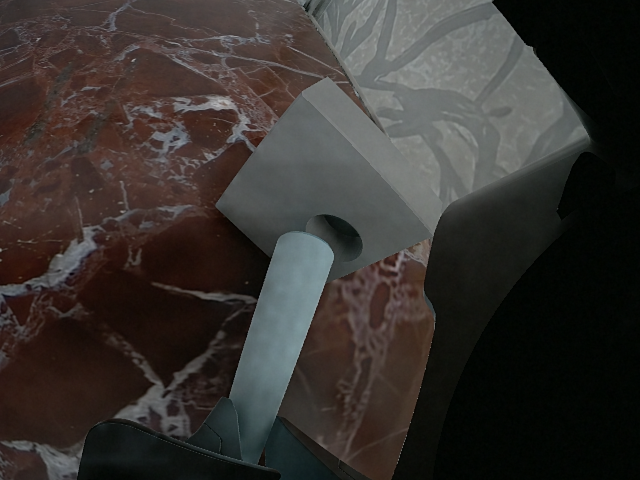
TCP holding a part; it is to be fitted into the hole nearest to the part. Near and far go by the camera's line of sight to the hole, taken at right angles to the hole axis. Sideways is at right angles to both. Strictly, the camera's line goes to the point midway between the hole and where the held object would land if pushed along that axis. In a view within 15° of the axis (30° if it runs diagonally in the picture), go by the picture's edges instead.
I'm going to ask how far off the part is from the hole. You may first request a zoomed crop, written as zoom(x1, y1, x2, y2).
zoom(70, 130, 420, 480)
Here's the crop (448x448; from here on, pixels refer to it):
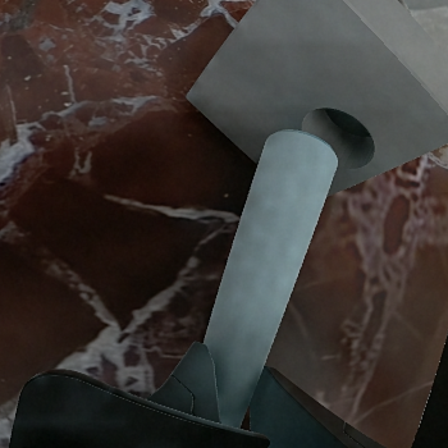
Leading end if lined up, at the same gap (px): (332, 147)
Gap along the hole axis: 4.3 mm
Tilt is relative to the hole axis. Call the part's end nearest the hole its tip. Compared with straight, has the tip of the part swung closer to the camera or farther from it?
closer
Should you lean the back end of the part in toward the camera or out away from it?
toward
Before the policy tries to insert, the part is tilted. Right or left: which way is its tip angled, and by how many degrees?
Left, 12 degrees
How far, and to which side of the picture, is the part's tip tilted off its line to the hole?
12° to the left
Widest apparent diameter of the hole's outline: 79 px
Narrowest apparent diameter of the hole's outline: 52 px
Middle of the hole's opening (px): (337, 140)
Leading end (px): (303, 147)
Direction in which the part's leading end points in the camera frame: [0.26, -0.80, 0.54]
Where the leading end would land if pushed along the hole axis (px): (308, 140)
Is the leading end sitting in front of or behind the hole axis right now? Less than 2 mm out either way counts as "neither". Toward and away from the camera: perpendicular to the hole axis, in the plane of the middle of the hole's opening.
Behind
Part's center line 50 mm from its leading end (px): (260, 275)
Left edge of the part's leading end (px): (271, 134)
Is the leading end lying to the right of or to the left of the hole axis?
Left
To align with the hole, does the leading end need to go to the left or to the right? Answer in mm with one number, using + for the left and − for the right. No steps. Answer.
-8.8
